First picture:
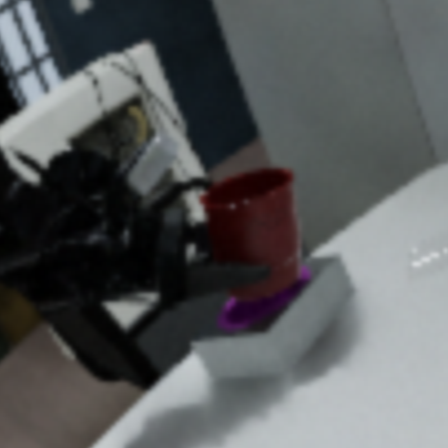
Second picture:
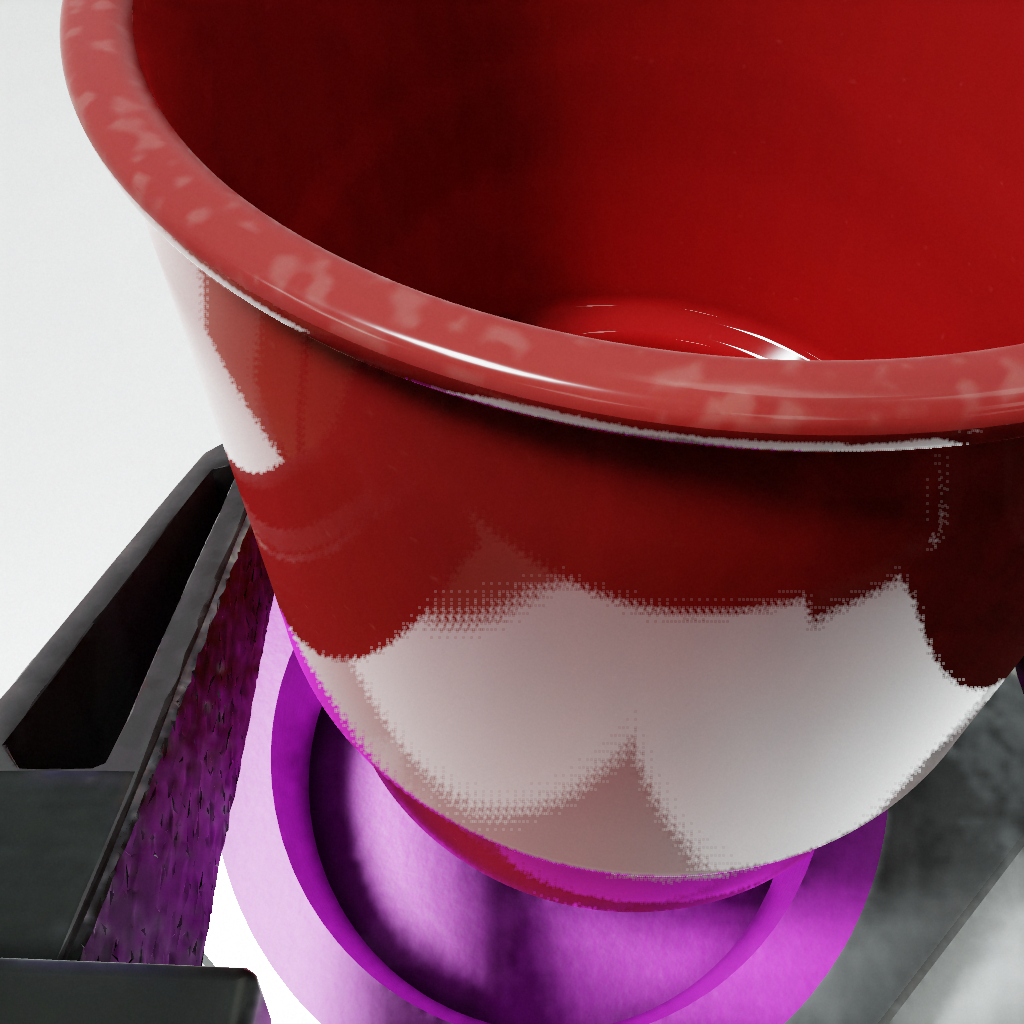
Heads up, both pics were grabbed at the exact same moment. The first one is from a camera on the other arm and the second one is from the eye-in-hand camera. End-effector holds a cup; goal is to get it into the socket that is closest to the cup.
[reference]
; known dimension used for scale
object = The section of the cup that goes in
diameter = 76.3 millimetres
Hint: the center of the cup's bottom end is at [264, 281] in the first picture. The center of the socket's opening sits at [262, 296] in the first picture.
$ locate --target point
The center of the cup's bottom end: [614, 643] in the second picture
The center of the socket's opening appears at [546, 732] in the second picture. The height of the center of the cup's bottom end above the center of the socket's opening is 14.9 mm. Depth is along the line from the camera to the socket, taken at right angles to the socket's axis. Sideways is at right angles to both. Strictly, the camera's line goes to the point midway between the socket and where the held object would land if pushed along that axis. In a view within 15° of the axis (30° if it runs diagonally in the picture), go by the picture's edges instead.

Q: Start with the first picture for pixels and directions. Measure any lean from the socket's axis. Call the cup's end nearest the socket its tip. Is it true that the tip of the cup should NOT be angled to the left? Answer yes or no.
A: yes
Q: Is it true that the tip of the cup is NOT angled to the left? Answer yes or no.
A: no
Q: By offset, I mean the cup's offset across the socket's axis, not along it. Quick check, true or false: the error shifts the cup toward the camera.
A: True
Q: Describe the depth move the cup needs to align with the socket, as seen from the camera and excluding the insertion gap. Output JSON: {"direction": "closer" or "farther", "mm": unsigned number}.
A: {"direction": "farther", "mm": 9.9}
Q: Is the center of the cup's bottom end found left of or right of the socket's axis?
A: right
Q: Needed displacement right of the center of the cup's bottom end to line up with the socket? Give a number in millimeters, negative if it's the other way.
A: -7.1
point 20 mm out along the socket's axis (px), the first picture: [253, 278]
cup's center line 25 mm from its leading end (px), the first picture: [259, 255]
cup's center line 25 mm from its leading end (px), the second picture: [632, 528]
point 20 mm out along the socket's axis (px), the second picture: [545, 698]
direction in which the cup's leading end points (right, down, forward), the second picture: [0.00, 0.60, 0.80]
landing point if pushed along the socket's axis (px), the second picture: [608, 673]
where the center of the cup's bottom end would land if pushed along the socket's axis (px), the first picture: [271, 296]
